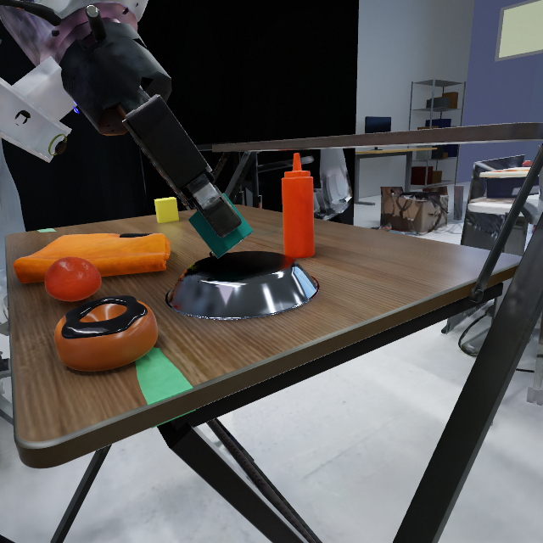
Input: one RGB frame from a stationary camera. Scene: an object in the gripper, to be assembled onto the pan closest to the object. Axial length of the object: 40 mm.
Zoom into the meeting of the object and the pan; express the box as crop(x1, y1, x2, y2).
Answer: crop(130, 150, 310, 330)
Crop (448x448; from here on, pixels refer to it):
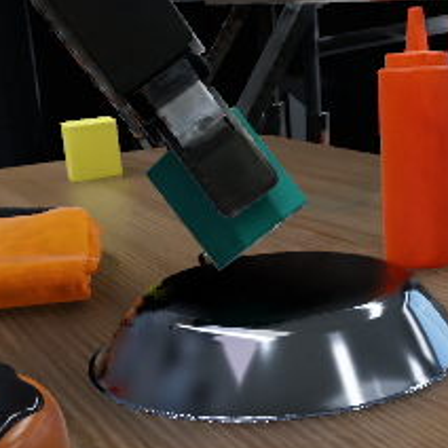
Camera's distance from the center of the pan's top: 34.5 cm
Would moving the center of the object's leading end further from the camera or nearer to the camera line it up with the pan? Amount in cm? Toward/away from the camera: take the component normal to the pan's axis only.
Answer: Can't tell exactly from this view: probably between 0.30 cm nearer and 0.90 cm further. I'd look again from closer, or from another side.
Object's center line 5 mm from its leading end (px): [254, 225]
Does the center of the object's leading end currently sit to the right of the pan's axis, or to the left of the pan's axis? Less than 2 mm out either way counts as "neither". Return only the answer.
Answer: Left
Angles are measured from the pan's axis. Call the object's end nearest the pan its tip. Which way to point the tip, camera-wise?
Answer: Away from the camera.
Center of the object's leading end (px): [263, 236]
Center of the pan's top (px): [280, 281]
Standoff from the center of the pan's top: 1.78 cm
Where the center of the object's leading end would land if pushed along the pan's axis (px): [267, 286]
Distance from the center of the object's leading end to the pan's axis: 0.73 cm
